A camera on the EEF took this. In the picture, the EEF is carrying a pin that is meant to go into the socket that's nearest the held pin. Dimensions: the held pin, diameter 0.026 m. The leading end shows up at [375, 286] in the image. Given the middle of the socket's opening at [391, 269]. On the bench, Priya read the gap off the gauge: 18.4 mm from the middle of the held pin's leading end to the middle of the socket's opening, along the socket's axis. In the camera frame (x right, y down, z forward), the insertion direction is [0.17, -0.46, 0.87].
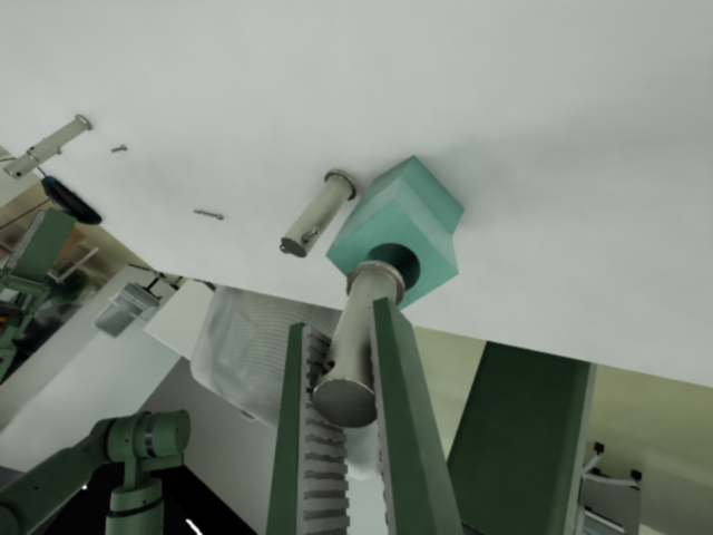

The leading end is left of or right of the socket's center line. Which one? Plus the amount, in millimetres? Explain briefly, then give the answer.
Leading end at [375, 286], socket at [391, 269]
Gap along the axis ≈ 18.4 mm
Pushed straight in, it lands at [379, 267]
Its miss has a component of 11.6 px left
Scale that way ≈ 2.04 px/mm
Offset = 11.6 / 2.04 = 5.7 mm
Answer: left, 5.7 mm
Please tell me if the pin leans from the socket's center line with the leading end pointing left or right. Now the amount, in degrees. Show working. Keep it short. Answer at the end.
Leading end at [375, 286]
50 mm back along its center line: [355, 365]
If it were straight, that would be at [356, 366]
The difference has a component of 0.8 px left
At about 3.16 px/mm, that's 0.8 / 3.16 = 0.3 mm
Its tail end leans asin(0.3 / 50) = 0° that way
Answer: 0°
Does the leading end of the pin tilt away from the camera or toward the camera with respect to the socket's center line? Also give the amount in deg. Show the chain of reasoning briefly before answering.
If it were straight, the pin would be seen about 32° from end-on
It's seen about 31° from end-on
Its tail end leans 32 - 31 = 1° toward the camera, so its leading end points away from the camera
Answer: away, 1°
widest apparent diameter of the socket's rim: 58 px
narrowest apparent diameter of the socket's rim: 50 px
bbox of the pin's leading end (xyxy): [346, 259, 404, 310]
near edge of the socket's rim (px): [396, 243]
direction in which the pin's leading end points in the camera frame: [0.17, -0.45, 0.87]
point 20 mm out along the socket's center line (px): [387, 290]
